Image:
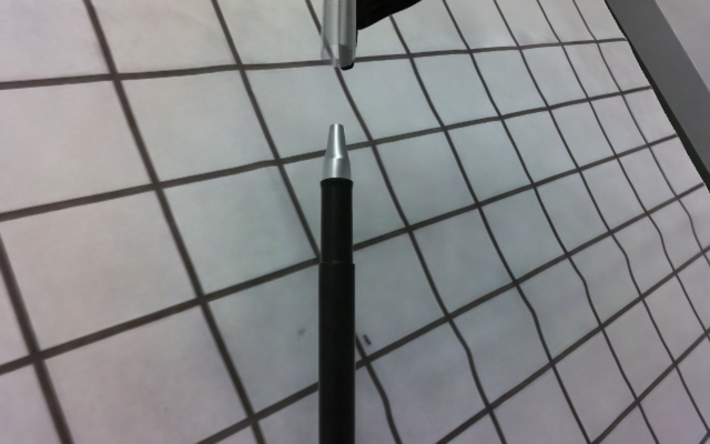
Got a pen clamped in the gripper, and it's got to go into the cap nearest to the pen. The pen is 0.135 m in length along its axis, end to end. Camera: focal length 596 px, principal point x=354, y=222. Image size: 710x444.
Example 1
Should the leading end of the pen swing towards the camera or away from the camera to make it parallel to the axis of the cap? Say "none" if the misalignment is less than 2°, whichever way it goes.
away
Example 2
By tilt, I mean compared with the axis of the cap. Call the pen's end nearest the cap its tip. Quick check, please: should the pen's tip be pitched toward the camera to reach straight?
No
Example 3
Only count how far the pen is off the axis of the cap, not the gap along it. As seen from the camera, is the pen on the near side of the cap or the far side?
far
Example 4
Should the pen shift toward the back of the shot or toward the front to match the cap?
Toward the front
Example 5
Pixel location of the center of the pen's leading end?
x=336, y=125
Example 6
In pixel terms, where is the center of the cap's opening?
x=337, y=56
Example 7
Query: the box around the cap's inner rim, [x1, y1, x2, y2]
[321, 44, 354, 66]
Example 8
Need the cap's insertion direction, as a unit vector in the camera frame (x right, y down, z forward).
[0.00, -0.90, 0.43]
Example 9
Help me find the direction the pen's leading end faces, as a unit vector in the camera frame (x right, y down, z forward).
[-0.01, -0.98, 0.19]
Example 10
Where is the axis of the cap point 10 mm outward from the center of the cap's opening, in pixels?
x=337, y=85
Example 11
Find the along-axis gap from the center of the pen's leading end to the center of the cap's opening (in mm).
22 mm
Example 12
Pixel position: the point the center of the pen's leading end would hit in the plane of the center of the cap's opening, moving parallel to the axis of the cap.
x=337, y=60
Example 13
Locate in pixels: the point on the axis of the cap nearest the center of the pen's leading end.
x=336, y=121
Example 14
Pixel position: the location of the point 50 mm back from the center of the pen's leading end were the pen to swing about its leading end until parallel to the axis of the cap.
x=333, y=308
